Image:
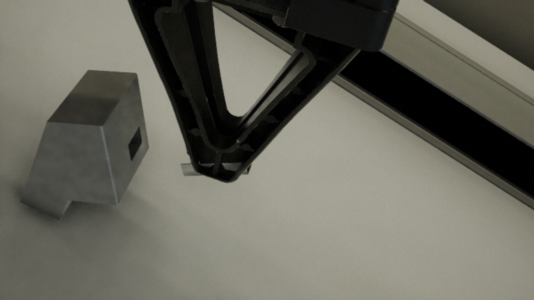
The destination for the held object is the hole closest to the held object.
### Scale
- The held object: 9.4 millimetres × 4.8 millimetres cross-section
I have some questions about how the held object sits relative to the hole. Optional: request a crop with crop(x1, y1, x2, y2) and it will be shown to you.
crop(100, 110, 220, 230)
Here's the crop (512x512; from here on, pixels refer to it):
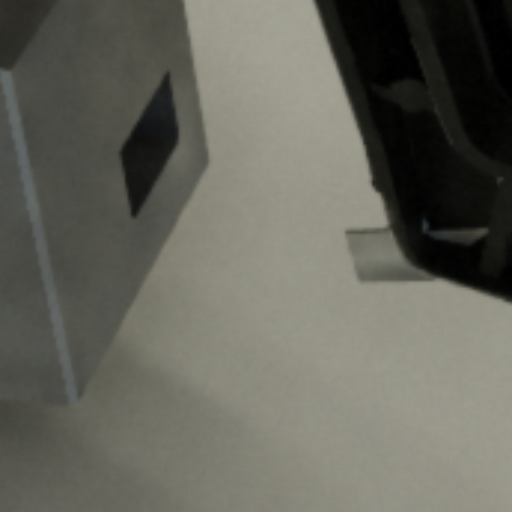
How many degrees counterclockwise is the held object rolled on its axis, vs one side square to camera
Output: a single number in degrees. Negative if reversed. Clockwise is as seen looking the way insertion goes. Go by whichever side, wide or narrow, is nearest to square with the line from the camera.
34.3
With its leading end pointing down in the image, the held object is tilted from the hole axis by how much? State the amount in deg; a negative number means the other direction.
6.3
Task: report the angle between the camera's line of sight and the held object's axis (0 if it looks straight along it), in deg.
68.7°
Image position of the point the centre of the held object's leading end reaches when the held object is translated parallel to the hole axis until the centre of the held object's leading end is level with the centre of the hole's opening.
(121, 202)
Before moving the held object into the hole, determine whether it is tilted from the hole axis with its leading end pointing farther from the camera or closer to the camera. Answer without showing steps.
farther
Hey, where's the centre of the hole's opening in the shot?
(150, 145)
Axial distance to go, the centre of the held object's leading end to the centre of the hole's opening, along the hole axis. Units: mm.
19.6 mm
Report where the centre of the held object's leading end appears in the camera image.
(370, 223)
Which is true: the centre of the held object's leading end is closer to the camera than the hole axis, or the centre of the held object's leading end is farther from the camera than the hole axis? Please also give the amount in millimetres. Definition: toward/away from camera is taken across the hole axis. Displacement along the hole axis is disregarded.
closer, 5.2 mm
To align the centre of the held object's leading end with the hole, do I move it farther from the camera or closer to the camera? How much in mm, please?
farther, 5.2 mm
